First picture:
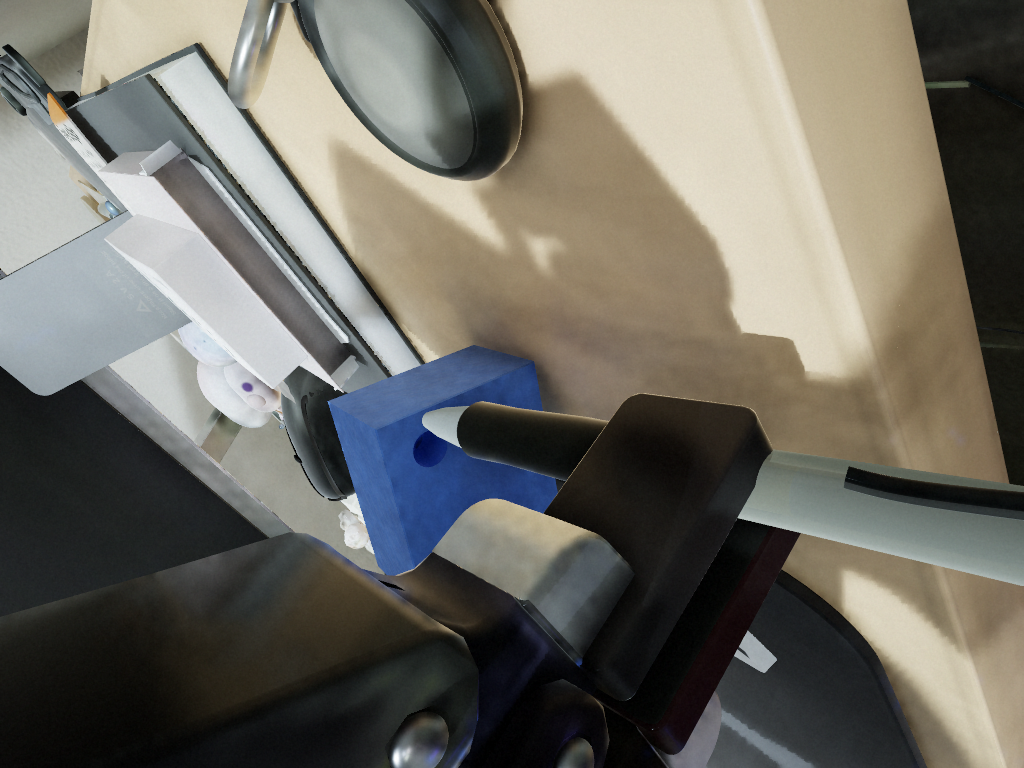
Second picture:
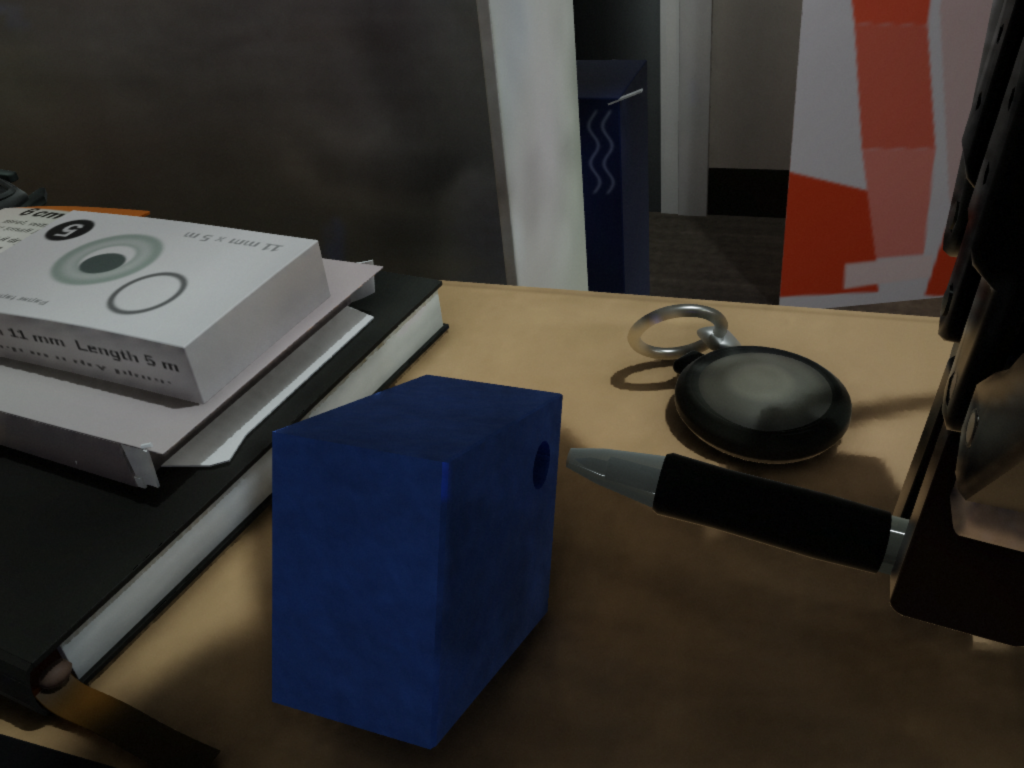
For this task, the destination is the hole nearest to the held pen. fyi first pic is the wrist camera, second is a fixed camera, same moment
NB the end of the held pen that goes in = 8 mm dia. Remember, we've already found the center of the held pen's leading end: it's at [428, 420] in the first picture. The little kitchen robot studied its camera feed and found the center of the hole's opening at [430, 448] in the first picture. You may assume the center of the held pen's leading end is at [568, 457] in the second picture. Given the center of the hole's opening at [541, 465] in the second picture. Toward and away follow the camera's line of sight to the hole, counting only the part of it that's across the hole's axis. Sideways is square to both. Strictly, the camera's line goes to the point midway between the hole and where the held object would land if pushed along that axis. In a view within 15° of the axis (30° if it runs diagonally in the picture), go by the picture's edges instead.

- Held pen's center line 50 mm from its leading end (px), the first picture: [604, 453]
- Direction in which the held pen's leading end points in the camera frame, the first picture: [-0.66, -0.07, 0.75]
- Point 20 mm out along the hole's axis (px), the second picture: [652, 484]
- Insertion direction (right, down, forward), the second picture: [-0.93, -0.13, 0.35]
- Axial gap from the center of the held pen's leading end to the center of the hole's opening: 2.5 mm
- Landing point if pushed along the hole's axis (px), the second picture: [555, 455]
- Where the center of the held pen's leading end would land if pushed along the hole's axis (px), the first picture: [423, 417]

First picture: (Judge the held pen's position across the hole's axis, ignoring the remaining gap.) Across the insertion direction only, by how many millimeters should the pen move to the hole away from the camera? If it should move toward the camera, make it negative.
+5.6 mm

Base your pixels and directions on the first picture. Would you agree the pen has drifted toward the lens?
Yes

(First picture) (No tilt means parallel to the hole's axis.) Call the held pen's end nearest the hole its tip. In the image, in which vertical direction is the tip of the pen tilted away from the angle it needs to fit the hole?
Down

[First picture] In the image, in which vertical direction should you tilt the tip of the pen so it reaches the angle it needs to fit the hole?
Up

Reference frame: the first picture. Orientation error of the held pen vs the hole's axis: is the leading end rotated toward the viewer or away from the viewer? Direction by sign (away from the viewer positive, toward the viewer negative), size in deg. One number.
-1

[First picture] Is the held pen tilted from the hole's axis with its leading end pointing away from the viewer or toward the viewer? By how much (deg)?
Toward, 1°

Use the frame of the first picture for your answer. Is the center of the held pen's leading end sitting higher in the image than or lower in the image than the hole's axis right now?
Higher

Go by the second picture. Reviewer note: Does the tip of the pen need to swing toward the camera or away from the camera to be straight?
The tip needs to swing 7° away from the camera.

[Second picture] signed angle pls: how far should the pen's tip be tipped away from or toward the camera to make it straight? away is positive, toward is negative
+7°
